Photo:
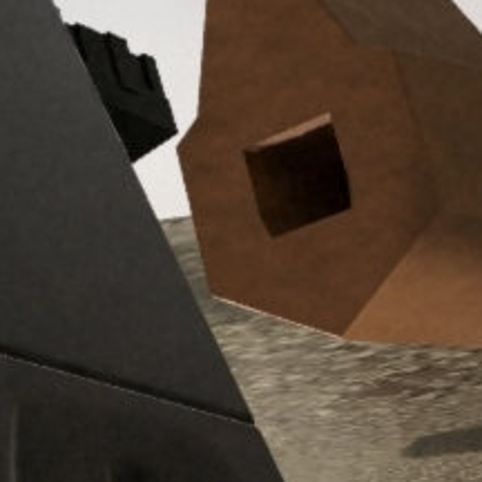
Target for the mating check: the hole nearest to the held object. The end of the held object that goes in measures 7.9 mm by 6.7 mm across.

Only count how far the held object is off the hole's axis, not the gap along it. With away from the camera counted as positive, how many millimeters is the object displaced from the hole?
-0.6 mm

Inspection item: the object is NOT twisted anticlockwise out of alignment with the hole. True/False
False

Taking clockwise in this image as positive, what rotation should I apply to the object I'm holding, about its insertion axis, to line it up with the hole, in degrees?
+11°

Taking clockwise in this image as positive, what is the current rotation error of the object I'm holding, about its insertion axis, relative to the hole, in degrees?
-11°

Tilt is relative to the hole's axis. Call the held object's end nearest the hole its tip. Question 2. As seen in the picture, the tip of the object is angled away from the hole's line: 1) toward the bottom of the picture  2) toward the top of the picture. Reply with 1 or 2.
1

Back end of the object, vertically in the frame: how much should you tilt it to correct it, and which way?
11°, down

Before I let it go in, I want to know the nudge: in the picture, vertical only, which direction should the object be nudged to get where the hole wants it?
Down

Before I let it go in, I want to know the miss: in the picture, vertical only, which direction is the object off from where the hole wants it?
Up

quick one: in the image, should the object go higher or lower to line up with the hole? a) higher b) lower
b

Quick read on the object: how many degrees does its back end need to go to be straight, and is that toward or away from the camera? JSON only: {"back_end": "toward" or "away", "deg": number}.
{"back_end": "toward", "deg": 4}
